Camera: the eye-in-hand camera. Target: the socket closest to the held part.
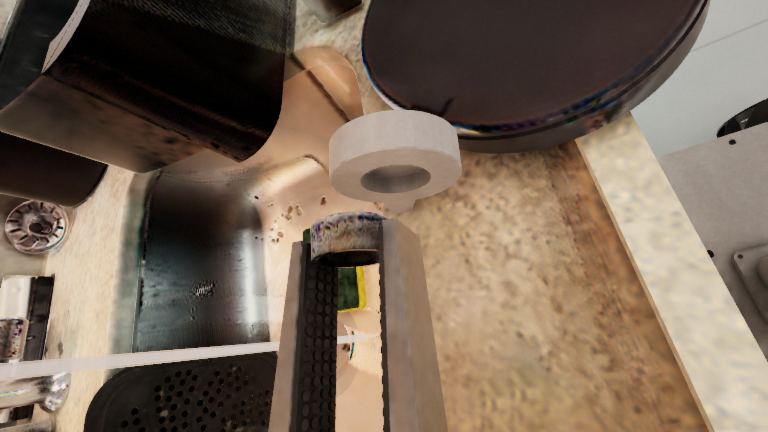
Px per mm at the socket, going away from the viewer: 0.9
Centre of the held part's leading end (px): [350, 223]
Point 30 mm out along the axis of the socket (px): [400, 247]
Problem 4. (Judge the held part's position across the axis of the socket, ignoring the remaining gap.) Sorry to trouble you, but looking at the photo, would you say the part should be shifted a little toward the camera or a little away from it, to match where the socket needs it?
away
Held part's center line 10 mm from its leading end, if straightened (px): [351, 249]
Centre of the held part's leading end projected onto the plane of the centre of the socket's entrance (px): [349, 166]
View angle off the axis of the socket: 66 deg
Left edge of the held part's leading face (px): [311, 226]
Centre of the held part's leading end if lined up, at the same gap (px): [399, 231]
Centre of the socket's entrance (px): [395, 180]
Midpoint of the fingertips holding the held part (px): [356, 246]
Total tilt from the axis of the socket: 2 deg
